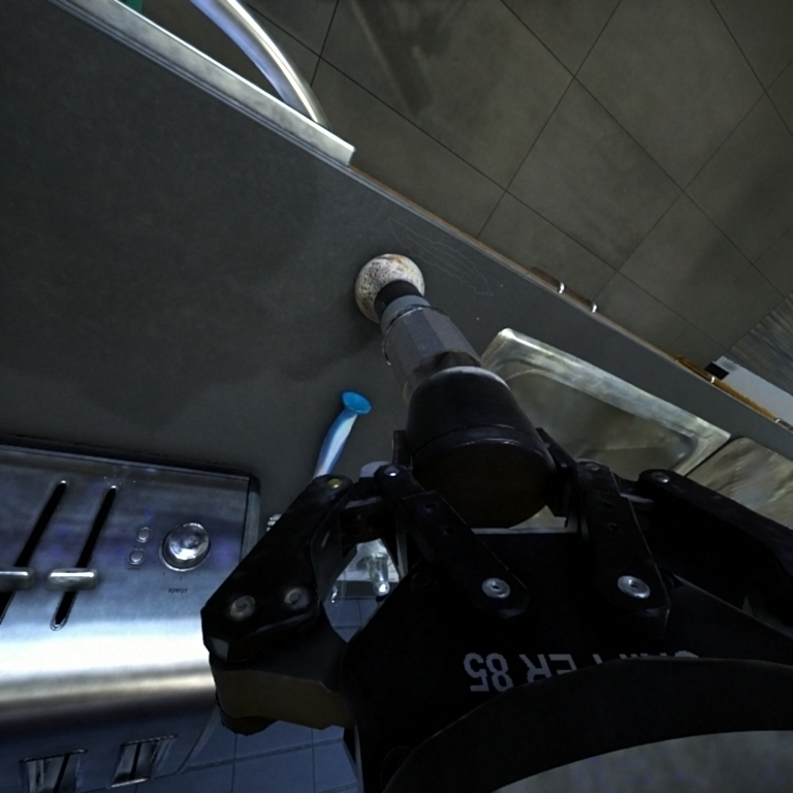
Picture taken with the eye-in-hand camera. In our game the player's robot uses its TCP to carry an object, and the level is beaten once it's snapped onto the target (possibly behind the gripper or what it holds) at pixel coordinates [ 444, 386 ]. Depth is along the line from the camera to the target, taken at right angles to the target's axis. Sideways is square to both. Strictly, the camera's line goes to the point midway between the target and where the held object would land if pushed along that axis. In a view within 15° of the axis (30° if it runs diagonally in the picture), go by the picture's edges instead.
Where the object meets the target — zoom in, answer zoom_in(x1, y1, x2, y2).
zoom_in(320, 200, 630, 510)
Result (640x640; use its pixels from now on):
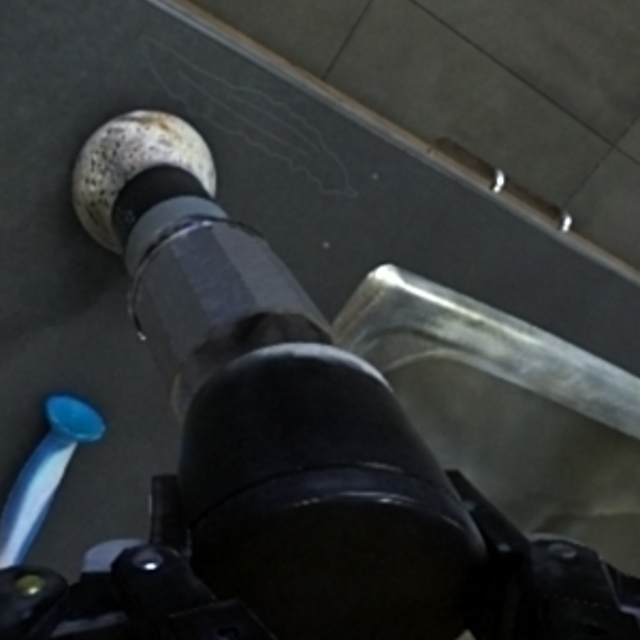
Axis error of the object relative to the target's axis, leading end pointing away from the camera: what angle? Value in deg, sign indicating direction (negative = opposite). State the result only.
6.3
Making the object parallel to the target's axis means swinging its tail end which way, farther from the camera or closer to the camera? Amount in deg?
6.3 degrees farther
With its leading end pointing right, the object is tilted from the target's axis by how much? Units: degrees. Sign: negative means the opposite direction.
11.5
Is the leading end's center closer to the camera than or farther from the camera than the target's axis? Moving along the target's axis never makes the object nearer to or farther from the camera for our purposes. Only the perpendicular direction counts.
closer
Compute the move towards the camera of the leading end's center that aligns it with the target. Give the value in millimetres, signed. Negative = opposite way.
-9.0
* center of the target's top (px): [257, 383]
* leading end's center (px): [287, 428]
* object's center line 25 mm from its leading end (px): [303, 505]
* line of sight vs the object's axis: 41.6 degrees
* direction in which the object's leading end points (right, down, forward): [0.00, -0.63, 0.78]
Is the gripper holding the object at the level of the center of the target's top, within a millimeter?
no
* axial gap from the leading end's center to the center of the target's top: 28.5 mm
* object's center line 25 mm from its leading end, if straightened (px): [329, 503]
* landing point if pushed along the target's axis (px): [248, 360]
